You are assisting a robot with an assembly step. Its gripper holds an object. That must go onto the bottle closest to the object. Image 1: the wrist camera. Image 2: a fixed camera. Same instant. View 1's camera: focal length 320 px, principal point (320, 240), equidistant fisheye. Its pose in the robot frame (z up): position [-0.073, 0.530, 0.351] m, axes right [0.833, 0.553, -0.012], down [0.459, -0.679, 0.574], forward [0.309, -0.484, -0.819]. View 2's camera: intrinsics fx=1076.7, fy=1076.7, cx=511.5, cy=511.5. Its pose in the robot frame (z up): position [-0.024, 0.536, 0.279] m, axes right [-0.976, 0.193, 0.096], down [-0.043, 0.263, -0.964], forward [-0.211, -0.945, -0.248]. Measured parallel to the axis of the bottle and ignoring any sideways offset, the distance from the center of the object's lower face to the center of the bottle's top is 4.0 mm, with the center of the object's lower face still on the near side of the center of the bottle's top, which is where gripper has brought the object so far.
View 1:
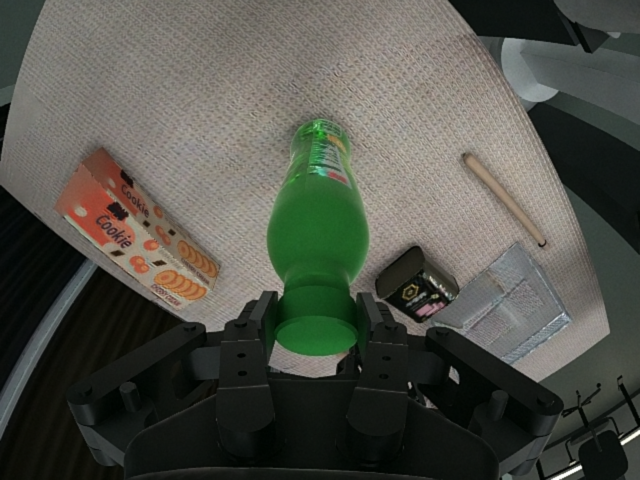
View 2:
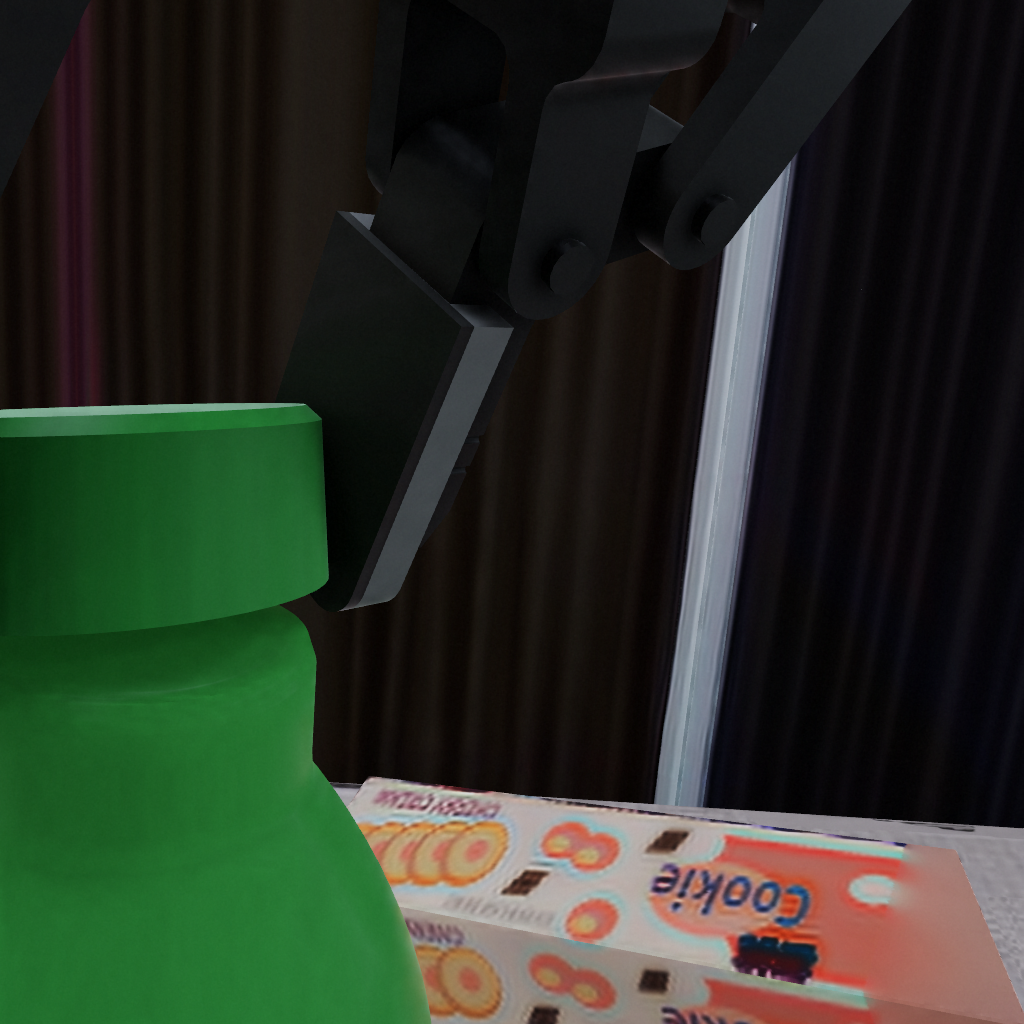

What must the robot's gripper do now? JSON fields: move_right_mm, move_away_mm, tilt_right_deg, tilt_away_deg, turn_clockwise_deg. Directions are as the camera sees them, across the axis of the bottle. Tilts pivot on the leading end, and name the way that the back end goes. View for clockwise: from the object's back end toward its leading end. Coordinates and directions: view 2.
{"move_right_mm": 1.7, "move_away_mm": -2.8, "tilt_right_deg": 4, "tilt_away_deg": -9, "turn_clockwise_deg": 0}
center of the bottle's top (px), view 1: (316, 299)
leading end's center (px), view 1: (316, 309)
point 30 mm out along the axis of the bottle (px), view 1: (315, 347)
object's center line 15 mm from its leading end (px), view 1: (316, 335)
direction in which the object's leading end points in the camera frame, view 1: [0.02, -0.71, 0.71]
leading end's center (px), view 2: (123, 587)
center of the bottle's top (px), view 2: (141, 635)
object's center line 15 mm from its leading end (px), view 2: (113, 435)
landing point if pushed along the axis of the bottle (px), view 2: (123, 625)
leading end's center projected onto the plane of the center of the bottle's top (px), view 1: (317, 303)
